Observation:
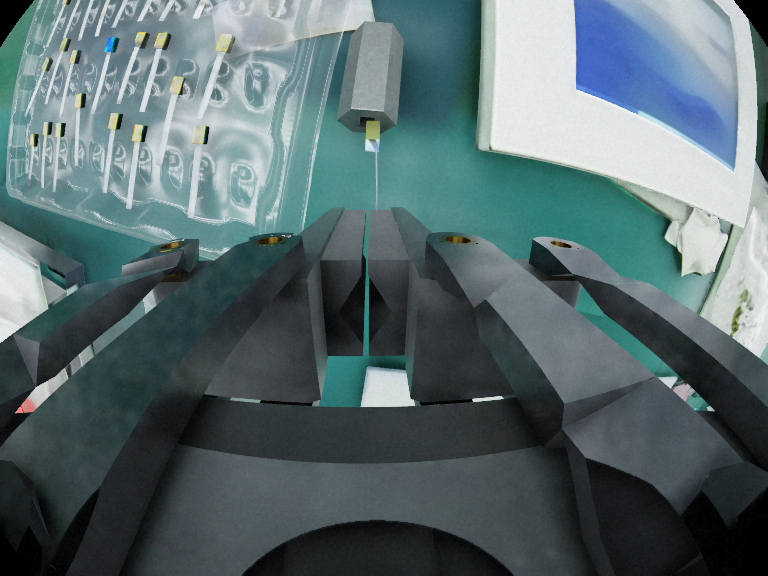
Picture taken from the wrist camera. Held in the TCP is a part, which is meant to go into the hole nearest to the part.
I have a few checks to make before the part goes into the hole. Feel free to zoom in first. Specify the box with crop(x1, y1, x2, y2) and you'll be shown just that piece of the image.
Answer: crop(320, 100, 420, 200)
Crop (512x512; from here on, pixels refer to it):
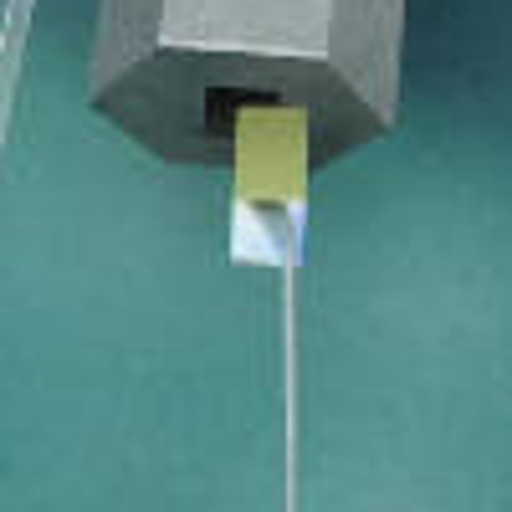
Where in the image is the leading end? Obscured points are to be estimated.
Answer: [271, 138]
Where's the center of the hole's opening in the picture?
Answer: [239, 114]
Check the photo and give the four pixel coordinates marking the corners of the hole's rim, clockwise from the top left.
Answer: [200, 85], [280, 91], [275, 142], [200, 136]
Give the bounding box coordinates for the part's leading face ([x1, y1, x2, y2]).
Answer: [236, 100, 307, 175]
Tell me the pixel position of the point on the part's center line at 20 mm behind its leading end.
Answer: [266, 316]
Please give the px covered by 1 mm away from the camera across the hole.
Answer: 5.4
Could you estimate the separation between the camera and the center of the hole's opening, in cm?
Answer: 13.7 cm
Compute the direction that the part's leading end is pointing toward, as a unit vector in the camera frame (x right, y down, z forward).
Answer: [0.00, -0.96, 0.30]
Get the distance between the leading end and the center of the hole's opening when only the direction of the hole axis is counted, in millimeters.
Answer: 1
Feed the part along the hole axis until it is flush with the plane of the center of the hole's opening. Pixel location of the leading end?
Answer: [272, 125]
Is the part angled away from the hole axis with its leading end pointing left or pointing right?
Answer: Left
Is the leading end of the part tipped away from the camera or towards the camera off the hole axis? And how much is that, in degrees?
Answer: 20.0° away
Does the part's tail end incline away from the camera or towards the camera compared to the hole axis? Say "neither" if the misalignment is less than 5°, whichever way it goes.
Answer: Towards
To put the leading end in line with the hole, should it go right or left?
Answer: Left
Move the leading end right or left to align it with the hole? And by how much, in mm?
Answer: 3 mm left
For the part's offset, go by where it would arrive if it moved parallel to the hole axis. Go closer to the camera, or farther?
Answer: Closer.
